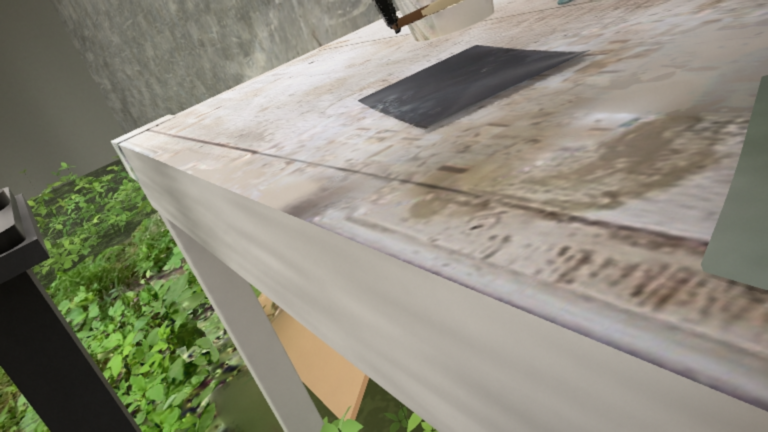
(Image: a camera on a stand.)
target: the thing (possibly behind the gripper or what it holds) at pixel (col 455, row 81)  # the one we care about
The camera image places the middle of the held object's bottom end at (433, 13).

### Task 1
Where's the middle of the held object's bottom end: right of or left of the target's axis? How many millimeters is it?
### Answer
0.0 mm

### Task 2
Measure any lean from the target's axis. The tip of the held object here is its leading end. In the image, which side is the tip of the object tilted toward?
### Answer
Right

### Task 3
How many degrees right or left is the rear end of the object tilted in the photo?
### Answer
2° left.

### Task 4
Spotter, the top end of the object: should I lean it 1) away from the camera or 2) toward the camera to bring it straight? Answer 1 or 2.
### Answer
2

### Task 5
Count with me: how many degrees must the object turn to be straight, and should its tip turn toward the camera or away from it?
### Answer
7 degrees, away from the camera.

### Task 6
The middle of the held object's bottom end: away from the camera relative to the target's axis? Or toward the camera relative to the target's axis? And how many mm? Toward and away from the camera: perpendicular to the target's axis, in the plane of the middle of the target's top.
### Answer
Unclear from this view: somewhere between 6.0 mm toward and 4.0 mm away. A closer look or another angle would help.

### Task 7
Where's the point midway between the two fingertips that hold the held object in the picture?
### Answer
(433, 11)

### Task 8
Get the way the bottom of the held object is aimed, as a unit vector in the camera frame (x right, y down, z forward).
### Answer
[0.38, 0.89, 0.26]

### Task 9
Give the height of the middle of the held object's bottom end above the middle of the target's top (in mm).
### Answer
33.9

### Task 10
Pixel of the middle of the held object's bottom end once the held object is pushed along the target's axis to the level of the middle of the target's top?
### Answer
(456, 81)

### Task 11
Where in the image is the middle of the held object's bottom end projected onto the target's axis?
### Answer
(433, 13)
